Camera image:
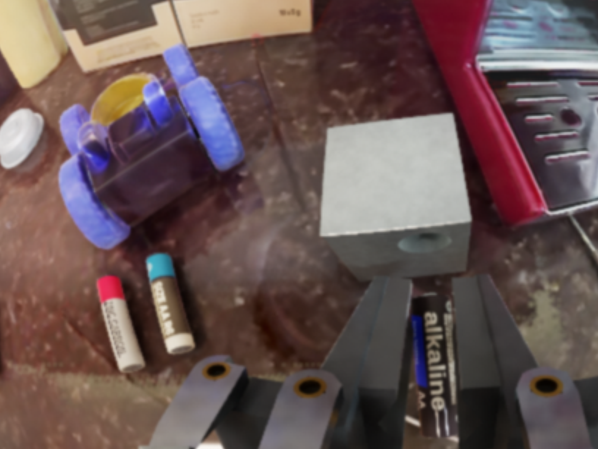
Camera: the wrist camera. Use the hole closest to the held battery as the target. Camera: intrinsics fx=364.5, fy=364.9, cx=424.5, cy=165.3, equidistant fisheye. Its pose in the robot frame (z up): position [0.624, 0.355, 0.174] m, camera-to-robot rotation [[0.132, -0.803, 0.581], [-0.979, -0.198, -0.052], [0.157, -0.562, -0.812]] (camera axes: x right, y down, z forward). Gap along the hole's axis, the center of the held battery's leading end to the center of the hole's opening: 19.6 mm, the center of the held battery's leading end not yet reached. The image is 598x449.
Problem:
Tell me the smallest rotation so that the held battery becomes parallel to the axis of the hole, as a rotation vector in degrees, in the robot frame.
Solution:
[-1, 4, 0]
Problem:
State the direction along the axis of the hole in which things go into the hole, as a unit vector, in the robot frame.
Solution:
[0.98, 0.22, 0.00]
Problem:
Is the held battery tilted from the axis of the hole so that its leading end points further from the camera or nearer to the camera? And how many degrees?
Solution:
4 degrees nearer
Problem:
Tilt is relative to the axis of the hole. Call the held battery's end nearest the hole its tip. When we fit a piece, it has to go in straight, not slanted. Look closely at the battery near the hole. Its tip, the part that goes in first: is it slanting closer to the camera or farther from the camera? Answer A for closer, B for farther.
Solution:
A
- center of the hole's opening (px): (424, 243)
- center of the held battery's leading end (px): (429, 294)
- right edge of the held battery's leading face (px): (449, 292)
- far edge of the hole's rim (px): (425, 252)
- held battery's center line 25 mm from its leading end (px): (435, 364)
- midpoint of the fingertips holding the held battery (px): (432, 309)
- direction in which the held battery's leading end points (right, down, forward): [-0.08, -0.87, 0.49]
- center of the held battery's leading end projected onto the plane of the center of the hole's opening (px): (425, 243)
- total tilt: 4 degrees
